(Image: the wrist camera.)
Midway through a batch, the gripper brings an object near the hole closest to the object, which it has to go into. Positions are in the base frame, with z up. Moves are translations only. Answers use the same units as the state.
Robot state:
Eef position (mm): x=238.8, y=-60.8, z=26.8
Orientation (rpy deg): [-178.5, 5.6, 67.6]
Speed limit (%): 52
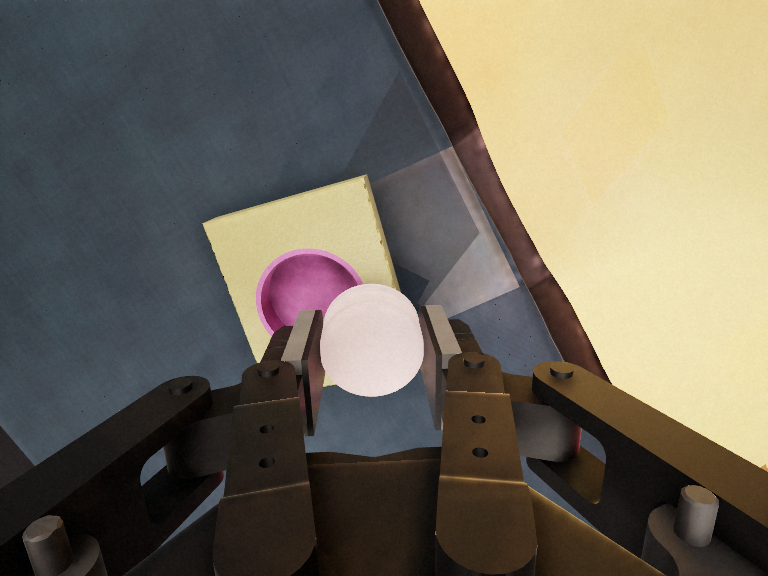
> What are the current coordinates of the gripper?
x=238.8, y=-60.8, z=26.8
